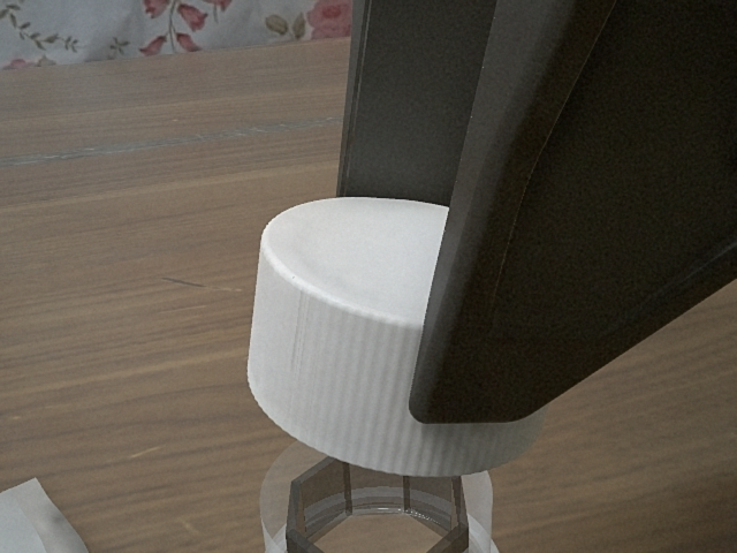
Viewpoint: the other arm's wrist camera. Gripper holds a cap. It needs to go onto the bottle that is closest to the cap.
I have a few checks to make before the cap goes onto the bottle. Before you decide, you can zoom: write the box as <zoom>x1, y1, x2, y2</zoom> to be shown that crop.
<zoom>170, 93, 630, 553</zoom>
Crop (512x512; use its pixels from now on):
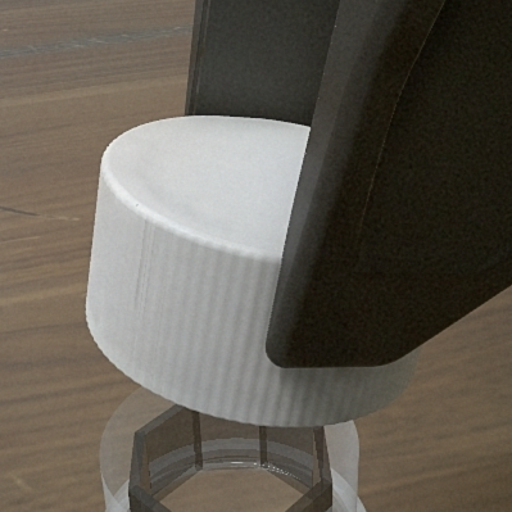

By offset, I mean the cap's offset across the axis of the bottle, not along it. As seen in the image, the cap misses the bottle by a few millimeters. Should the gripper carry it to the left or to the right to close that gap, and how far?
To the left, 3 mm

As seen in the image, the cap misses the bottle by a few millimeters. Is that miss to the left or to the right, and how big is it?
To the right, 3 mm

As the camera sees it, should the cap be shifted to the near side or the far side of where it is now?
the far side

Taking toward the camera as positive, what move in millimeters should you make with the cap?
-2 mm

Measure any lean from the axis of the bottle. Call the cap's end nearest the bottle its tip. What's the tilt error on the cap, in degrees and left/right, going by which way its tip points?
11° left

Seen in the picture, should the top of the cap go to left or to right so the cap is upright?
left

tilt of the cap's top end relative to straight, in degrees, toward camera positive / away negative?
-3°

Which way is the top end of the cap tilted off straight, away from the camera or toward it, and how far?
Away from the camera, 3 degrees
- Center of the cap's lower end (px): x=251, y=321
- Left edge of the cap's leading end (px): x=86, y=300
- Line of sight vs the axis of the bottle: 47°
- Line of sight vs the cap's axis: 59°
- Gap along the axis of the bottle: 21 mm
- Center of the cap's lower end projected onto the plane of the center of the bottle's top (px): x=256, y=463
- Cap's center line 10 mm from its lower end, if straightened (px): x=249, y=244
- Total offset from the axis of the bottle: 4 mm
